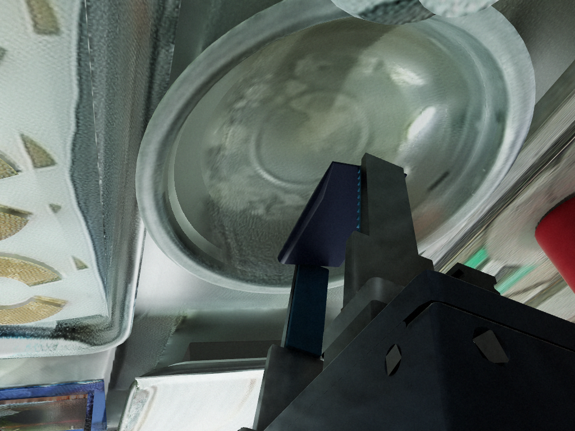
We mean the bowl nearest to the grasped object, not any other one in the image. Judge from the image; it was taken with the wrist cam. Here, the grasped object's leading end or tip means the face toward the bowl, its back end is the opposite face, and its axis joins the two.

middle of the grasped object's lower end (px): (332, 219)
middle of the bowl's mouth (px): (342, 189)
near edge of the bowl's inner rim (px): (285, 36)
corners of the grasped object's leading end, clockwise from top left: (324, 168), (395, 180), (338, 257), (277, 253)
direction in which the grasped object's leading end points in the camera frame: [-0.19, -0.75, 0.64]
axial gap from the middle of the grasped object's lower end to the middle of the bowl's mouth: 29.1 mm
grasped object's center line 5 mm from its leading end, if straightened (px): (335, 227)
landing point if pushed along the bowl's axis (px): (316, 177)
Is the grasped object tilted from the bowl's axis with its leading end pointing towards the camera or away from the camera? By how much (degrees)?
0°
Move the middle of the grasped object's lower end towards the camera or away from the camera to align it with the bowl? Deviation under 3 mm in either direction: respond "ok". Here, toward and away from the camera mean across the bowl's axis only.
away
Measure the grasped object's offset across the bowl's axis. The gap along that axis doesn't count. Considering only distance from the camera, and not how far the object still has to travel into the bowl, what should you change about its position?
Move it farther from the camera
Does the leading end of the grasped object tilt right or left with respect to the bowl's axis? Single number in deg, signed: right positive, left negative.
+1
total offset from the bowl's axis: 19.0 mm
